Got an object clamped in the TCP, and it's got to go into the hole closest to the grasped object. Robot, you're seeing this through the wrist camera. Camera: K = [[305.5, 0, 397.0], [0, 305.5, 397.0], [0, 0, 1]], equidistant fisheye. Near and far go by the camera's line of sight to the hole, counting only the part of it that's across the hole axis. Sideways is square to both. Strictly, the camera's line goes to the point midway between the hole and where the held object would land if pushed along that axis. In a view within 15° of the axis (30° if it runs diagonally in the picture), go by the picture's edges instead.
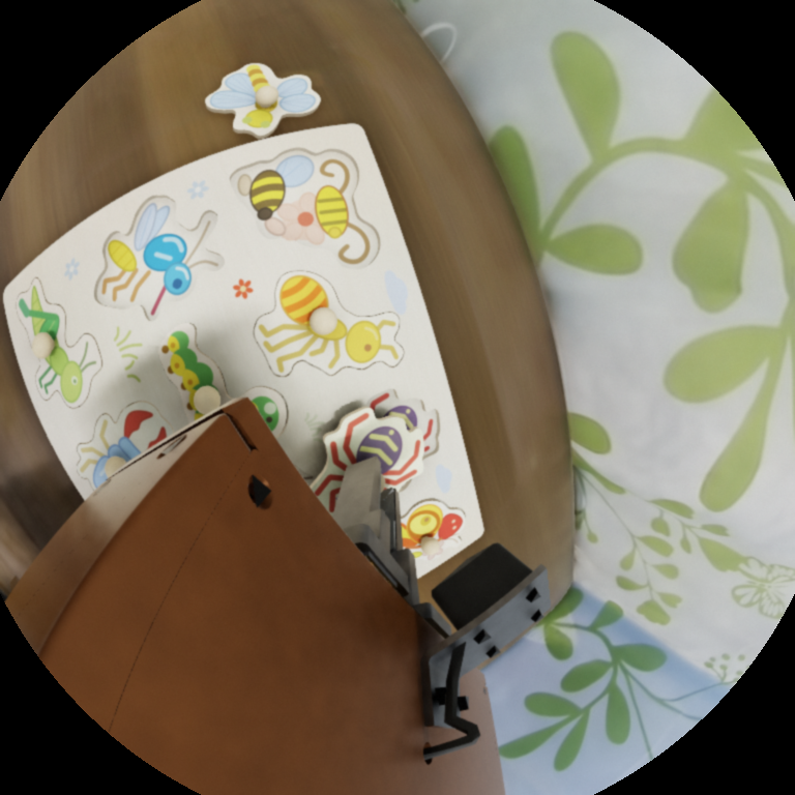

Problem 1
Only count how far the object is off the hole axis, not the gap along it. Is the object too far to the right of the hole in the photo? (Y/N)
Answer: N
